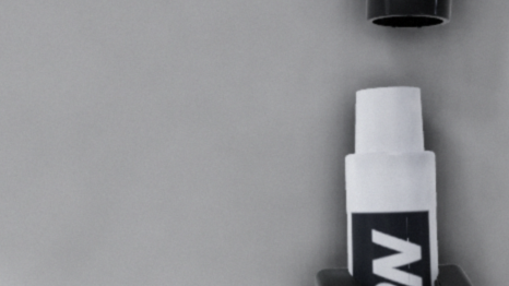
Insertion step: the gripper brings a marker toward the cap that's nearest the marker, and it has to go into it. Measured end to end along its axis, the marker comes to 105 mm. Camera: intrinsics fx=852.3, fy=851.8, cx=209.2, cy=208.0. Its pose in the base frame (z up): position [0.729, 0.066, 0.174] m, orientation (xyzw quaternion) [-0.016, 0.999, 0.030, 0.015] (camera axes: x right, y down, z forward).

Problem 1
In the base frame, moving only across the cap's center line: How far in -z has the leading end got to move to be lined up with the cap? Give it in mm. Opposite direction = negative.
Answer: -0.7
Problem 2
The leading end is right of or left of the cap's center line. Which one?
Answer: left
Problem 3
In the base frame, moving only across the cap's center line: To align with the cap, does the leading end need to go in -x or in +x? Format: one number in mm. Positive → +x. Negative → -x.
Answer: -3.1
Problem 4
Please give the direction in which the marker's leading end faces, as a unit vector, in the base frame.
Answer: [0.06, -1.00, -0.04]
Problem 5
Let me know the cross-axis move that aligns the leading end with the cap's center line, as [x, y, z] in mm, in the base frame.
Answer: [-3.1, 0.0, 0.7]
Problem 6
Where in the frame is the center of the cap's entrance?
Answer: (407, 21)
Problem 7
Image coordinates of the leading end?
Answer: (387, 90)
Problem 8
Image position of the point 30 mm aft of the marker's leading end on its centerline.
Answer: (392, 246)
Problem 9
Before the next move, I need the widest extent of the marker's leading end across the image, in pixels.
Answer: 64 px
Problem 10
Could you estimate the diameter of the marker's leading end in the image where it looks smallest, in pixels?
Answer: 7 px
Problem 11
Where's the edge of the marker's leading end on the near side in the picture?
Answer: (387, 87)
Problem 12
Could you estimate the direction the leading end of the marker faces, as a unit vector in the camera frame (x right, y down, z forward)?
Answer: [-0.03, -1.00, -0.02]
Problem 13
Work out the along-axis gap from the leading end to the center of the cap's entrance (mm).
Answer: 13.1 mm
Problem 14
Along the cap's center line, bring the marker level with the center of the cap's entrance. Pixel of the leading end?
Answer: (390, 21)
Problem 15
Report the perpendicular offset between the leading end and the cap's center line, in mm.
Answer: 3.1 mm
